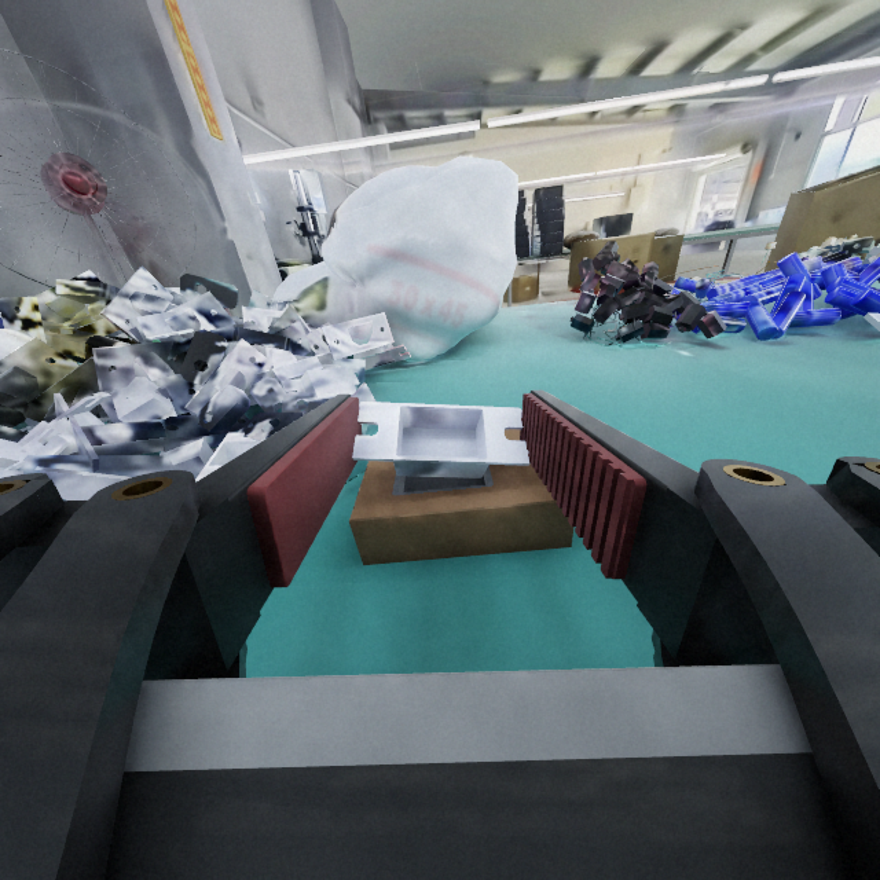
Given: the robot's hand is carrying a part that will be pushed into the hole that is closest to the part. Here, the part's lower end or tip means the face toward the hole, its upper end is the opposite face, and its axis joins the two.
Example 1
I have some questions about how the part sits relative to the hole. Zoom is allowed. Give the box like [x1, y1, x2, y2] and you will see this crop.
[300, 320, 500, 520]
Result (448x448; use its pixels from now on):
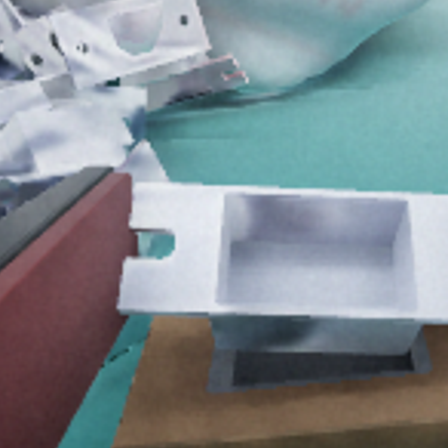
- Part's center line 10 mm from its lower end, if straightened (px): [305, 246]
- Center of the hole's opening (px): [317, 335]

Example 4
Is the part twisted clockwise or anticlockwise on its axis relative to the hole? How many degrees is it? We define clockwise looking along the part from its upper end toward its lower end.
1.3 degrees clockwise
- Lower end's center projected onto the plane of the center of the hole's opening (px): [317, 337]
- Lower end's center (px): [311, 295]
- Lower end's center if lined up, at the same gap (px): [311, 293]
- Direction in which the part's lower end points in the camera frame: [-0.07, 0.55, 0.84]
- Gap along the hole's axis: 9 mm

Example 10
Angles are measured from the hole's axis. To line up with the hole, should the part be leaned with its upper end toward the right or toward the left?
Its upper end should be leaned toward the left.

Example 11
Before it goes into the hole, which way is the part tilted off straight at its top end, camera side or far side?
Camera side

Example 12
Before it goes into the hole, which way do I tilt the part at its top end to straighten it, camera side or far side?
Far side

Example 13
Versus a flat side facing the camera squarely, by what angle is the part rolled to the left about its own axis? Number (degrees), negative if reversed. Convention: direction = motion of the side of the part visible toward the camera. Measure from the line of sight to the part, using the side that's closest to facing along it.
-6.2
